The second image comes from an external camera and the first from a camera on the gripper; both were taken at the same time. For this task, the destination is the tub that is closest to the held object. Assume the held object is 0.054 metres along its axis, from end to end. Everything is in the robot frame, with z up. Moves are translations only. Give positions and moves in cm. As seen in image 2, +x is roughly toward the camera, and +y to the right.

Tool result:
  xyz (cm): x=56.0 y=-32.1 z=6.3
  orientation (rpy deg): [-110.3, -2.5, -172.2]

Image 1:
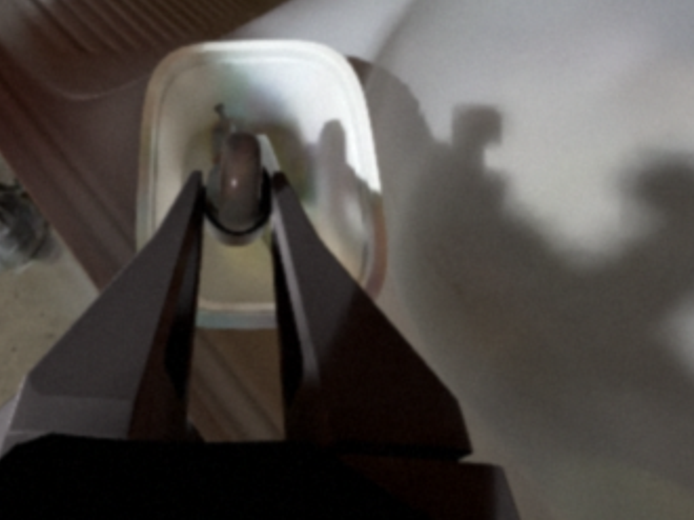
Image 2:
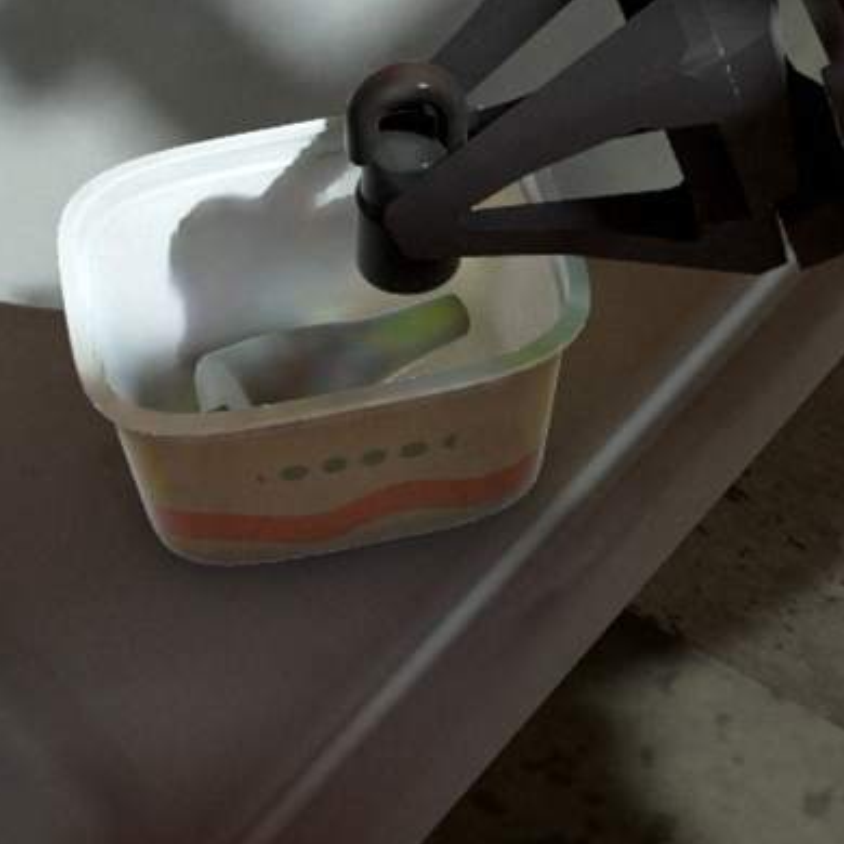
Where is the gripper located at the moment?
x=56.0 y=-32.1 z=6.3
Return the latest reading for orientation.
[-110.3, -2.5, -172.2]
